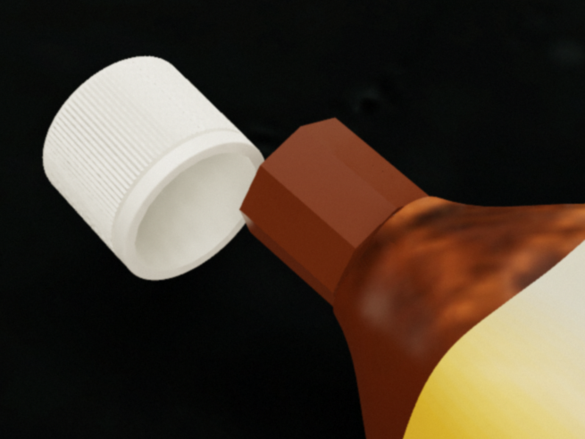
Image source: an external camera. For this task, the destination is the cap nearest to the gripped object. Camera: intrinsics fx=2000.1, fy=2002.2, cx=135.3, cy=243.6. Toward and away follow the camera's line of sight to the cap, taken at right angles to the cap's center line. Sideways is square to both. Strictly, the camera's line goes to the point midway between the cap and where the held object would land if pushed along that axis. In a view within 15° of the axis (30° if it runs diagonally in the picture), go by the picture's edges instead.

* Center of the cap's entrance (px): x=196, y=212
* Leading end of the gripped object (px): x=292, y=175
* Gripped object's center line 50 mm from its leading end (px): x=517, y=370
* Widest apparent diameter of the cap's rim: 150 px
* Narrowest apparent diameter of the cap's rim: 78 px
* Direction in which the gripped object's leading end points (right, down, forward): [-0.65, -0.61, 0.45]
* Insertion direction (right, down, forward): [-0.58, -0.62, 0.53]
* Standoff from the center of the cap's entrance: 7.0 mm
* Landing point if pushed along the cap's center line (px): x=265, y=149
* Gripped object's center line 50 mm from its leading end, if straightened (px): x=497, y=376
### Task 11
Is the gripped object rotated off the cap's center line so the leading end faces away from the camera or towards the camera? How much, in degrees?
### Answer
Towards, 5°
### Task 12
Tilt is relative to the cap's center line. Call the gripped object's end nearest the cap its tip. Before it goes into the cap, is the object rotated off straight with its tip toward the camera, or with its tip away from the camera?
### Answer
It's rotated with its tip toward the camera.
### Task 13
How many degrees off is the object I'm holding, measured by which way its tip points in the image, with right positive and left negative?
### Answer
-3°
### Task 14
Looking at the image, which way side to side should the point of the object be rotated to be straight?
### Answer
Right
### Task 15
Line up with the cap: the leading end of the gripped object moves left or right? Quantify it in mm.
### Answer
Left, 15.5 mm
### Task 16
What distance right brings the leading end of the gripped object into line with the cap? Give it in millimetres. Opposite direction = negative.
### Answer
-15.5
